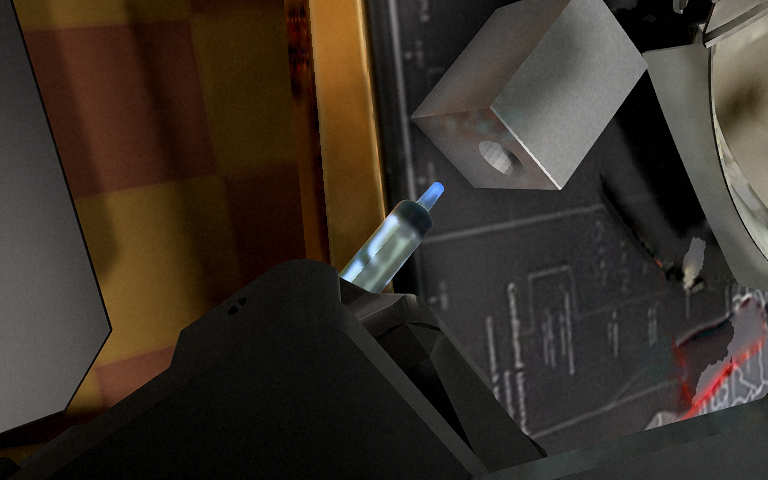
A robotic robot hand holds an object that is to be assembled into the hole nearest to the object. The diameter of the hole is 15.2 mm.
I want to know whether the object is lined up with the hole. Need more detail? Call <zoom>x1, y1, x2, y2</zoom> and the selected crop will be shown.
<zoom>290, 30, 560, 300</zoom>
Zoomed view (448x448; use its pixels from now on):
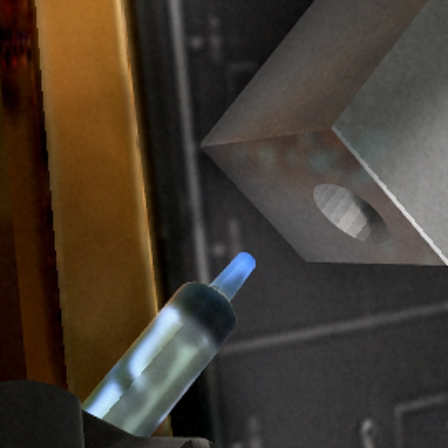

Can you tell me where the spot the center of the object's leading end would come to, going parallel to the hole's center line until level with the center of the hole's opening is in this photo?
[307, 181]

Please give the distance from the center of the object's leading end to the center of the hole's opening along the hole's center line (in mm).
18

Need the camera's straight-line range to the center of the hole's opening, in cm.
21.3 cm

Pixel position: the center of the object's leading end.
[248, 258]

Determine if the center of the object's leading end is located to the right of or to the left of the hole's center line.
left

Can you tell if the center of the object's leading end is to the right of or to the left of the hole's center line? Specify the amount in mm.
9 mm left

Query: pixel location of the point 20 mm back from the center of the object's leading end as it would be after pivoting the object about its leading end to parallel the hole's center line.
[178, 349]

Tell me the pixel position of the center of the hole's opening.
[350, 214]

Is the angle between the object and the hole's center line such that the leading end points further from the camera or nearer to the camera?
further

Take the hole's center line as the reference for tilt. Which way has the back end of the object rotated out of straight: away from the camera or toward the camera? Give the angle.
Toward the camera, 13.2°
